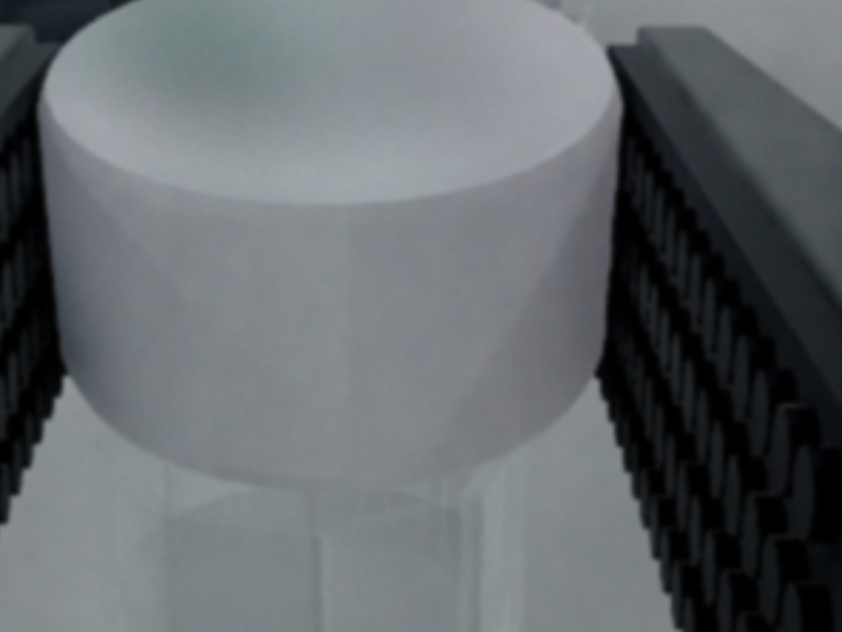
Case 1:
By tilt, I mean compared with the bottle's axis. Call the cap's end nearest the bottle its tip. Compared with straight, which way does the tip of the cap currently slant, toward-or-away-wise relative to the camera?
Away from the camera
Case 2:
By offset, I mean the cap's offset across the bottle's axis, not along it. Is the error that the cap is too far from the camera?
No
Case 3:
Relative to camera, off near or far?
Near
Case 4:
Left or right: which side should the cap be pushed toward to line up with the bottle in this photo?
left
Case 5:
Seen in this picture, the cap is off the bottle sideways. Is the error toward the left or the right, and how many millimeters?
Toward the right, 2 mm
